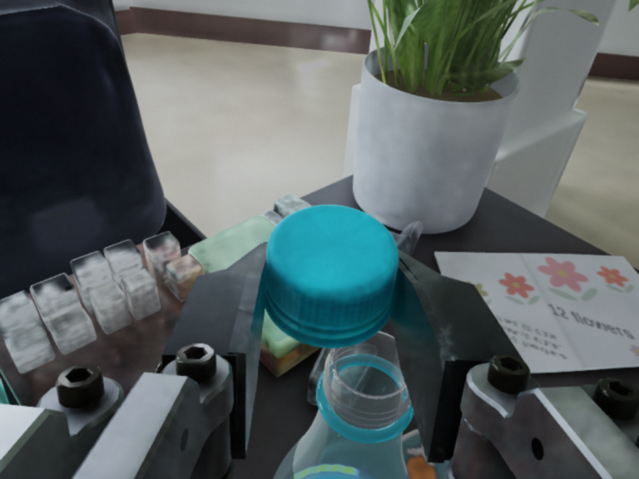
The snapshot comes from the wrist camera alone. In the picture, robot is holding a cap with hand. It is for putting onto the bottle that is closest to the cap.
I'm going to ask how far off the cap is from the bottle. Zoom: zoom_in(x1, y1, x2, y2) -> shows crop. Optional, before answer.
zoom_in(90, 119, 450, 479)
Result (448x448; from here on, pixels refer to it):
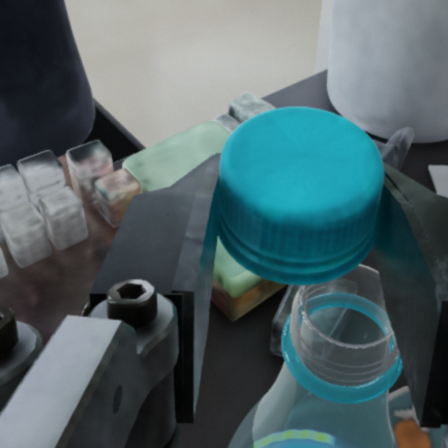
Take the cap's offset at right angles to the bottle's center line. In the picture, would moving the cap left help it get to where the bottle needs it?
No
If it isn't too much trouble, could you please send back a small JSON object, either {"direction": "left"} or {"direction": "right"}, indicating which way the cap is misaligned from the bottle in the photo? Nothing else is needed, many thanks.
{"direction": "left"}
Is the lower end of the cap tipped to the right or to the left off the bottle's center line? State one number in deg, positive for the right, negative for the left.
-1
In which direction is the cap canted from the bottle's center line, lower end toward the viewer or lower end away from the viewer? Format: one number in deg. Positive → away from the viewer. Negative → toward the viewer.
5
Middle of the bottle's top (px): [351, 303]
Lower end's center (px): [296, 217]
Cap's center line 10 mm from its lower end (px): [300, 183]
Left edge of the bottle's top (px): [297, 294]
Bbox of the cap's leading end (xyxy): [214, 159, 376, 286]
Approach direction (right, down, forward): [-0.07, 0.77, 0.64]
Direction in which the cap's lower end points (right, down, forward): [-0.06, 0.71, 0.70]
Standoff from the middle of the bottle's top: 25.5 mm
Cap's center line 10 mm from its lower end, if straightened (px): [300, 179]
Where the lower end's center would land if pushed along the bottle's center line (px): [287, 296]
